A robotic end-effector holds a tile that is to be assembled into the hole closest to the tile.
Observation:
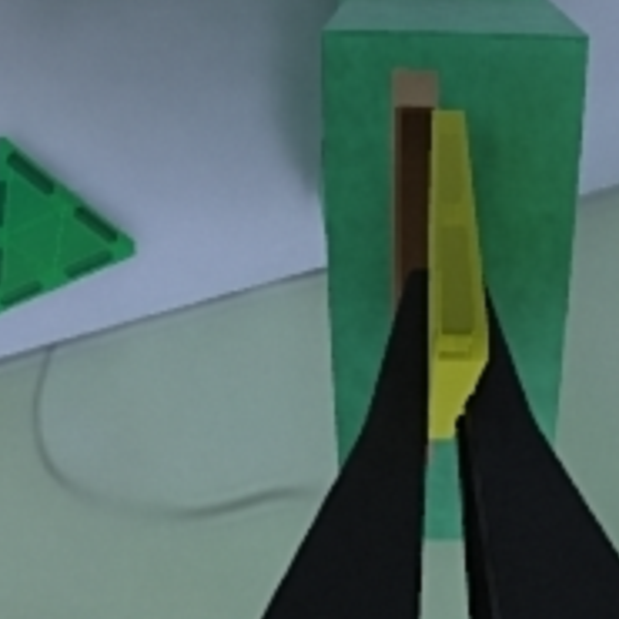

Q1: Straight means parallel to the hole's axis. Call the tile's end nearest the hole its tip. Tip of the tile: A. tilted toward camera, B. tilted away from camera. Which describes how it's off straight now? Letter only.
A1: A
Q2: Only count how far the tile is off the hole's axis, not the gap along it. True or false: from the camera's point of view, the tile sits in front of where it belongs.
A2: True
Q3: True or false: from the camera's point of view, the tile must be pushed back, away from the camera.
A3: True
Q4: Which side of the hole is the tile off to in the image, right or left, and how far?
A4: Right, 5.7 mm
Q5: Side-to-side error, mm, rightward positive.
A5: 5.7 mm
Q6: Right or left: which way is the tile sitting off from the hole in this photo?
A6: right
